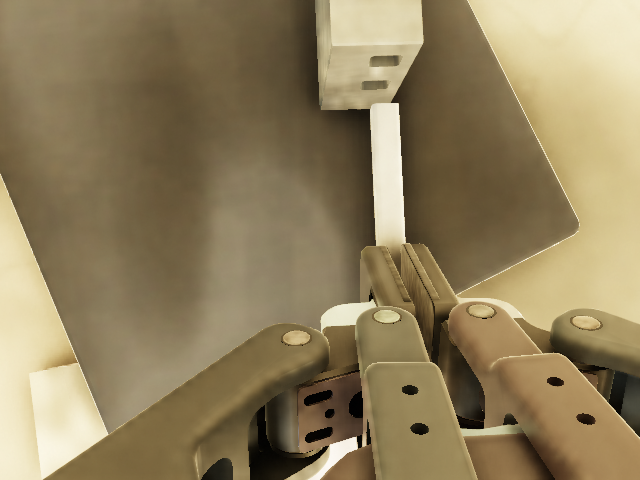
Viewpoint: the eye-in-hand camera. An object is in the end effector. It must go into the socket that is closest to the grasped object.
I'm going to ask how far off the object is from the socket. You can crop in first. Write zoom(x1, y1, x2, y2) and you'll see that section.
zoom(280, 60, 450, 230)
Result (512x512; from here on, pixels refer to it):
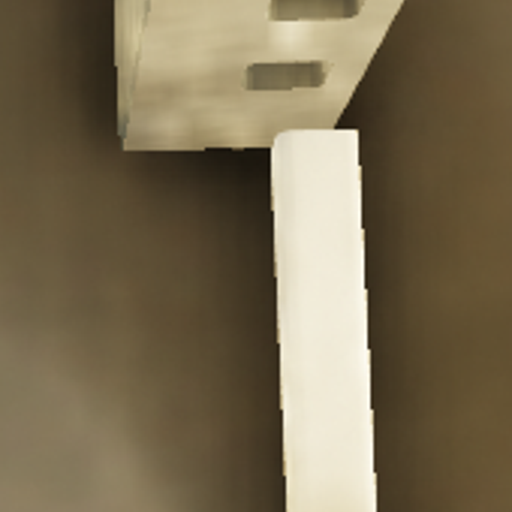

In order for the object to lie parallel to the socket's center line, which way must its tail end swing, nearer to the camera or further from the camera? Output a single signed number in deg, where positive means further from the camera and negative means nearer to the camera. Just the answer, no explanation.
0
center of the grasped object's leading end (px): [313, 141]
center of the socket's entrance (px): [285, 75]
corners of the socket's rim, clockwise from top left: [247, 62], [335, 60], [322, 88], [237, 90]
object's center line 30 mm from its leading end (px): [329, 478]
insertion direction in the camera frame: [-0.04, -1.00, 0.08]
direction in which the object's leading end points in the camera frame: [-0.04, -1.00, 0.09]
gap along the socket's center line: 6.1 mm
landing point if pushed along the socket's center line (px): [309, 74]
